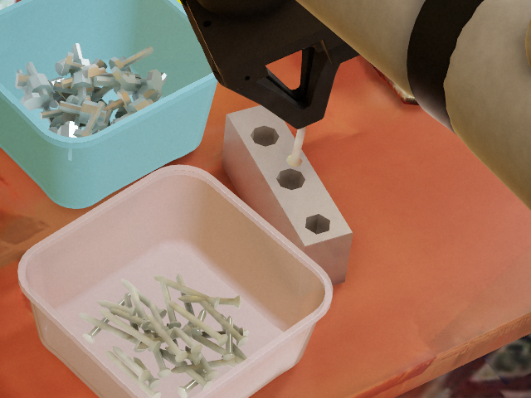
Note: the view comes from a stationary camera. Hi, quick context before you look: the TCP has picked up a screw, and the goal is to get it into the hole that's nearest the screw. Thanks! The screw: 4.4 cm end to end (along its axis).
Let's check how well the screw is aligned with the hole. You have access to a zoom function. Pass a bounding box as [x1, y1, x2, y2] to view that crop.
[220, 120, 340, 240]
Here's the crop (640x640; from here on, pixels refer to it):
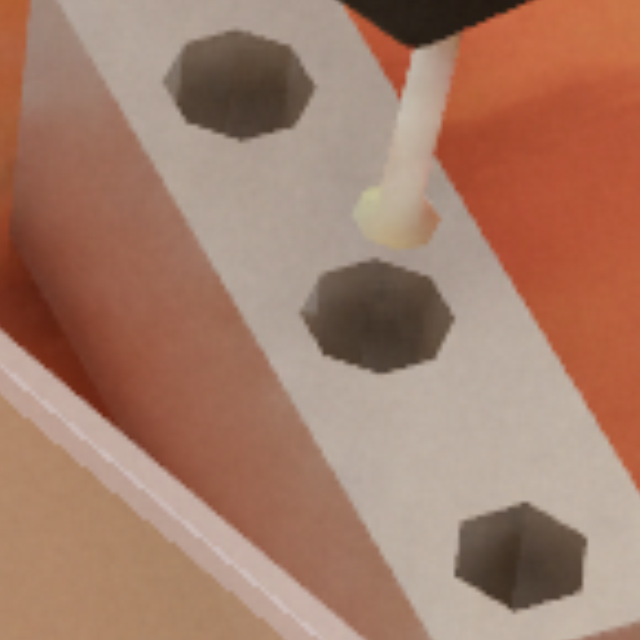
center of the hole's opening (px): [377, 316]
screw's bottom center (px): [393, 227]
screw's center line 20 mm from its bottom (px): [433, 61]
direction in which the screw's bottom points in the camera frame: [-0.17, 0.73, 0.66]
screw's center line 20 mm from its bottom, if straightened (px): [413, 74]
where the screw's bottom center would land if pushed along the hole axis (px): [379, 337]

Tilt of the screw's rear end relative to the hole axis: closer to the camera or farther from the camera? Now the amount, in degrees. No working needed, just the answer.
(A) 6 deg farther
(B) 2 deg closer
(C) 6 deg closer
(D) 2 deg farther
A

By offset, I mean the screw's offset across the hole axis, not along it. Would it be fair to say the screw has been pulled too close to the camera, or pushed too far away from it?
pulled

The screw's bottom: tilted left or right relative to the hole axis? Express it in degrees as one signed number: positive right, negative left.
-5

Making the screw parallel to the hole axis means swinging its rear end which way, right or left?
left
